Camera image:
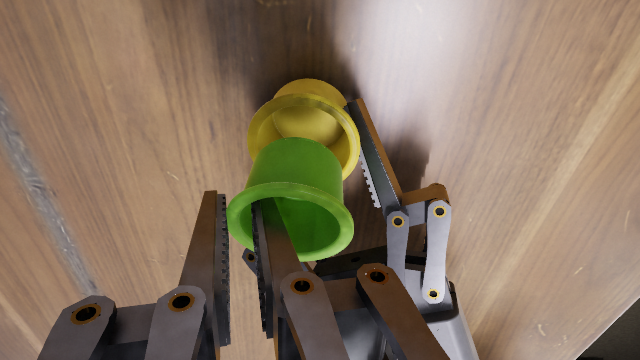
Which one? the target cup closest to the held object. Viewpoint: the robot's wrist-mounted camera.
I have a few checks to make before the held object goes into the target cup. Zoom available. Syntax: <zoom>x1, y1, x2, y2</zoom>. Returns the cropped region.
<zoom>210, 90, 390, 270</zoom>
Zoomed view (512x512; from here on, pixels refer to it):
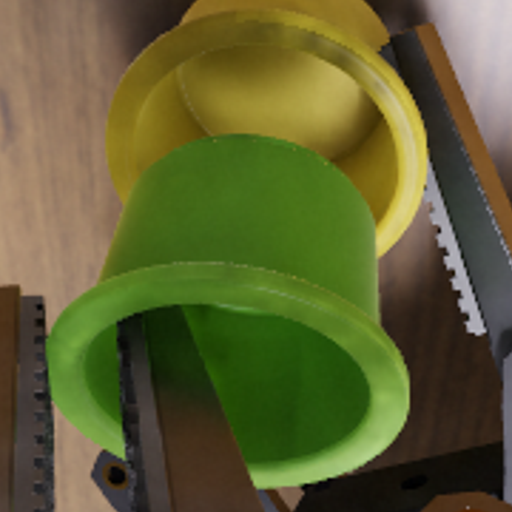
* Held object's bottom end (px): [252, 217]
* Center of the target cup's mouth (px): [263, 167]
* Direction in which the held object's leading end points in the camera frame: [0.07, -0.75, 0.66]
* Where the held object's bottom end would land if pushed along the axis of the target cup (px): [261, 168]

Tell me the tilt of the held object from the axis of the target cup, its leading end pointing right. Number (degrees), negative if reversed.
-2

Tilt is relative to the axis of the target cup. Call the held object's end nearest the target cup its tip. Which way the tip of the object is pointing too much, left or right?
It points too much to the left.

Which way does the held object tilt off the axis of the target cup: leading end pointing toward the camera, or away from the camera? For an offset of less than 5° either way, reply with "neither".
Toward

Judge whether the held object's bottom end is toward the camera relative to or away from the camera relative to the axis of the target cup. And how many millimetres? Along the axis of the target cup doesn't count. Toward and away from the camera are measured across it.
0 mm
